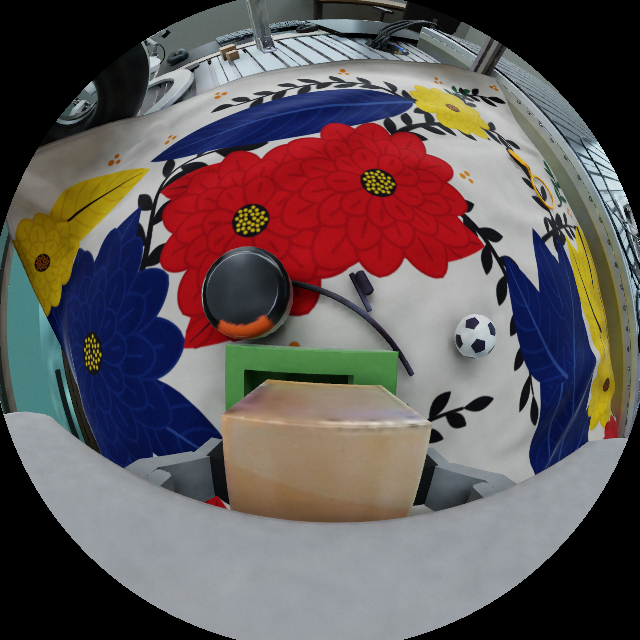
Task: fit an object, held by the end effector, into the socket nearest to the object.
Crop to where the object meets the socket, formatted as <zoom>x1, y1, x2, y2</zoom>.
<zoom>170, 250, 410, 490</zoom>
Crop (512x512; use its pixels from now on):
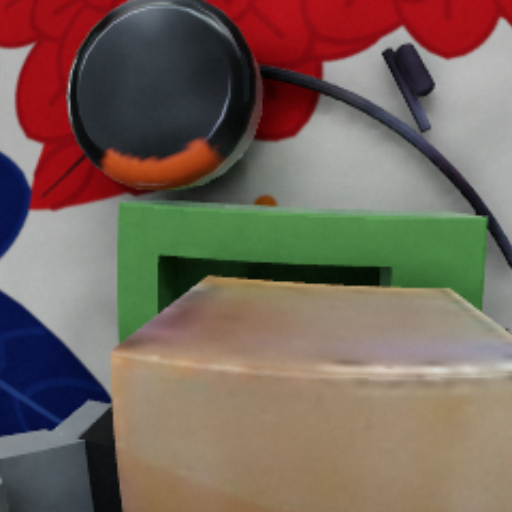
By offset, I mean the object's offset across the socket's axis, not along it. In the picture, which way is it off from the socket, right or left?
right
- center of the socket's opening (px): [270, 374]
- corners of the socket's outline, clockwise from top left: [158, 254], [392, 266], [376, 470], [164, 456]
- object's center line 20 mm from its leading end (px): [323, 435]
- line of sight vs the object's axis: 25°
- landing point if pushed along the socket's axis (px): [321, 378]
